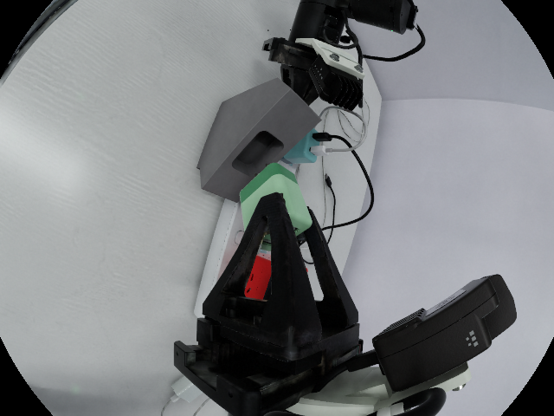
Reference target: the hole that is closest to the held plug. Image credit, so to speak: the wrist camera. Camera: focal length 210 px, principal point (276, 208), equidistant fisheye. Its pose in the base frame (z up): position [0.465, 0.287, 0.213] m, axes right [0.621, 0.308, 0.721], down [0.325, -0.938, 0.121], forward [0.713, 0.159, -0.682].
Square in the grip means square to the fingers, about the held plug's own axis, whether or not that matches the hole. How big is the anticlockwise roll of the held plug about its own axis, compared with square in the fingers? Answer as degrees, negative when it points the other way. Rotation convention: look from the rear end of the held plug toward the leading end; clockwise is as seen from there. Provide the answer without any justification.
+0.6
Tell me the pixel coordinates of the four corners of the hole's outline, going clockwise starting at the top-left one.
(262, 128), (286, 145), (253, 178), (228, 165)
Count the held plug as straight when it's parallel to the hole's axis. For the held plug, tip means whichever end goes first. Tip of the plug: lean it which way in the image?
Left
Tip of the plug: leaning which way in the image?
Right
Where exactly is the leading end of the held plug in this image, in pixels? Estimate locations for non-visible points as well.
(263, 170)
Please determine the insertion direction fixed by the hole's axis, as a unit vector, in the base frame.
[0.00, 0.70, -0.72]
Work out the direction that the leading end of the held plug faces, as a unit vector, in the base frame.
[0.05, 0.76, -0.65]
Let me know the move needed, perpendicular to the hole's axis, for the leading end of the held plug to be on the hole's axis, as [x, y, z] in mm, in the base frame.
[0.6, 0.4, 0.4]
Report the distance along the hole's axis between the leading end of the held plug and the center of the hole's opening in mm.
20.7 mm
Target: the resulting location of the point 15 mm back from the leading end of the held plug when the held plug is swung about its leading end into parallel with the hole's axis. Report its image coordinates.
(268, 182)
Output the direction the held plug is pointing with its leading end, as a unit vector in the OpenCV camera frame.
[-0.21, -0.78, 0.60]
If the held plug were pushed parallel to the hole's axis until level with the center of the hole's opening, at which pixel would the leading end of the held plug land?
(256, 155)
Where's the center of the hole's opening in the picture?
(257, 155)
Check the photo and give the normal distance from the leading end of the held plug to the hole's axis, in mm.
0.8
